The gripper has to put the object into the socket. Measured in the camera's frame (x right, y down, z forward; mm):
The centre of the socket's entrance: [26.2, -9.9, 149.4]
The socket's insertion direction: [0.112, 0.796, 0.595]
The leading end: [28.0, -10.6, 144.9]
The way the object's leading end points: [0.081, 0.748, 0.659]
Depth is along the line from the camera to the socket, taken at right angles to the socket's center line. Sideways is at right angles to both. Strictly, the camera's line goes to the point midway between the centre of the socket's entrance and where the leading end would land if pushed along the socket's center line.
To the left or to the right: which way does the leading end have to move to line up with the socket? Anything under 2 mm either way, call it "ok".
Left
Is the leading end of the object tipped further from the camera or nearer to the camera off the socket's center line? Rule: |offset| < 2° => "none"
Further
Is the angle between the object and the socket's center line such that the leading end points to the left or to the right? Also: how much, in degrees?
Left, 2°
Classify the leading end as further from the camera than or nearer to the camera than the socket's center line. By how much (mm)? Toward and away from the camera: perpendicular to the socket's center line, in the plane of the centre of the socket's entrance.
Nearer, 2.9 mm
